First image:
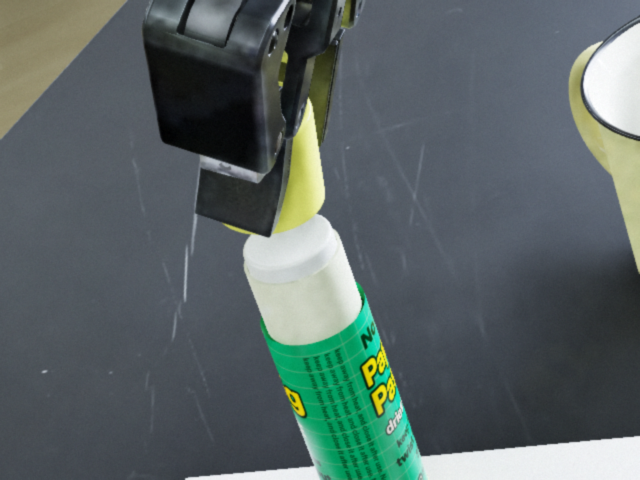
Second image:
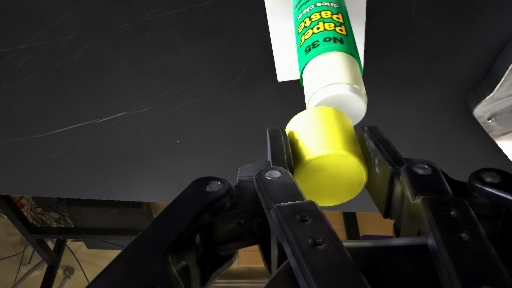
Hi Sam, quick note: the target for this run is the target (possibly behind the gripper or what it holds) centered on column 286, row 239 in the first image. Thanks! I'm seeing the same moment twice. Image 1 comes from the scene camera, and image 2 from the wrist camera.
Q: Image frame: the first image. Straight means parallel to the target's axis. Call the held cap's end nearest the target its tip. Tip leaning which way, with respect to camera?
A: Away from the camera.
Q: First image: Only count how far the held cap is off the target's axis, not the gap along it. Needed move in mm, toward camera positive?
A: 10.6 mm
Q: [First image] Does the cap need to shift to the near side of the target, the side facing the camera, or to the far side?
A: near
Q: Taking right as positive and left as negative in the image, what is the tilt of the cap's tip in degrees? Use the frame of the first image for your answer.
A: -9°
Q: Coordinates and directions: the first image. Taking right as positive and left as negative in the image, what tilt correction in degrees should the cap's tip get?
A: 9°
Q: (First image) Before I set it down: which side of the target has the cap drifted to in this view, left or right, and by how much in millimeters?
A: Left, 0.7 millimeters
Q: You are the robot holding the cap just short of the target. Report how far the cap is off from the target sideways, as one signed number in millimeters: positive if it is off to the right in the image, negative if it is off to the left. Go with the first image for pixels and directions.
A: -0.7 mm
